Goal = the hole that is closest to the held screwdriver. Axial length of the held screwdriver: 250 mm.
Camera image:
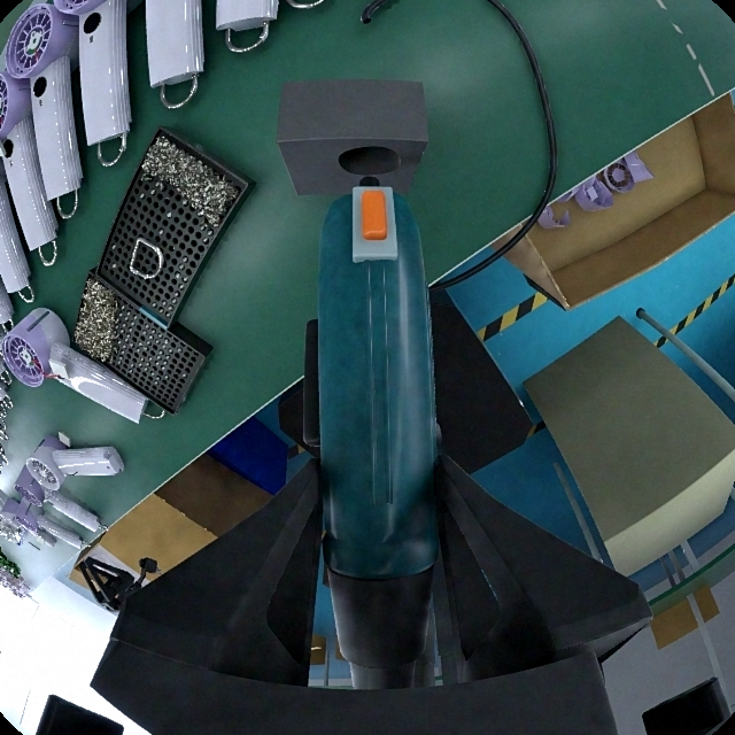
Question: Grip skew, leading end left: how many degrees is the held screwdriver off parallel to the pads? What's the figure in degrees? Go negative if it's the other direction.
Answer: 0
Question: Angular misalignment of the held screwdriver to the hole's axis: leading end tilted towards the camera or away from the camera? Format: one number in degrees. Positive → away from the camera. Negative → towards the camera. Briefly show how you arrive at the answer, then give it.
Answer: If it were straight, the held screwdriver would be seen about 64° from end-on
It's seen about 44° from end-on
Its rear end leans 64 - 44 = 20° towards the camera, so its leading end points away from the camera
Answer: 20
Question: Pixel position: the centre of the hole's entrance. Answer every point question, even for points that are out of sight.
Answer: [369, 161]
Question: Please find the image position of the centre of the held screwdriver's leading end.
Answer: [369, 182]
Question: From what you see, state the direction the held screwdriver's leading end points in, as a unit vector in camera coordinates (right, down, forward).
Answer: [-0.02, -0.96, 0.27]
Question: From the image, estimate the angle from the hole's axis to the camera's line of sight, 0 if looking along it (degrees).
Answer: 61 deg
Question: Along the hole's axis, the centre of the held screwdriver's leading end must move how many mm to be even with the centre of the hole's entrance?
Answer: 10.1 mm
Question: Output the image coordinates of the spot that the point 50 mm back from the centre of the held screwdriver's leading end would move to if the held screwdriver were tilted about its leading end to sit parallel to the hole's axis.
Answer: [370, 291]
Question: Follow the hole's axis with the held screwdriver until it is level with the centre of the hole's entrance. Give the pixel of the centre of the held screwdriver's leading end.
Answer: [369, 163]
